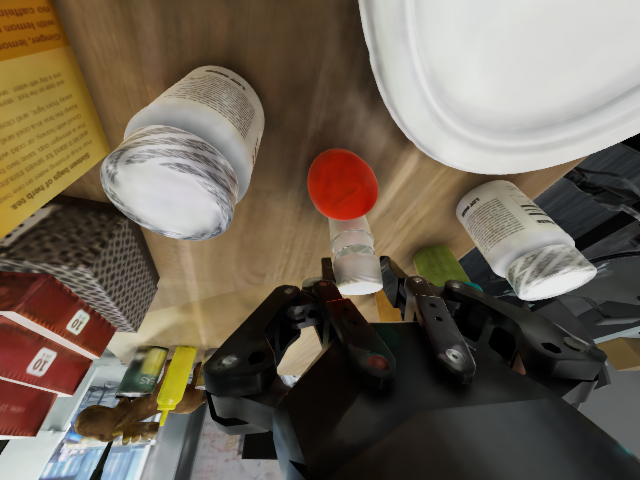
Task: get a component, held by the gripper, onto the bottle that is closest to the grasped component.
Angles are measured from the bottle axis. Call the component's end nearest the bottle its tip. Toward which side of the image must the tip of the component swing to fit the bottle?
Left
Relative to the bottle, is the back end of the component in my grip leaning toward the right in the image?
No
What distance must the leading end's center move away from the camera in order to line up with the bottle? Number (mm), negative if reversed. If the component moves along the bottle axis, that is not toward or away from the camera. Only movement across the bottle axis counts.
2
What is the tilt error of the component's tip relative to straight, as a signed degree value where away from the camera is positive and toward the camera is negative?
-14°
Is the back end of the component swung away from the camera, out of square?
Yes
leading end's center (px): (355, 262)
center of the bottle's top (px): (354, 257)
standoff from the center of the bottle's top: 6 mm
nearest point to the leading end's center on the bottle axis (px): (355, 263)
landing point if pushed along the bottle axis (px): (354, 255)
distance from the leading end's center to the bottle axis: 2 mm
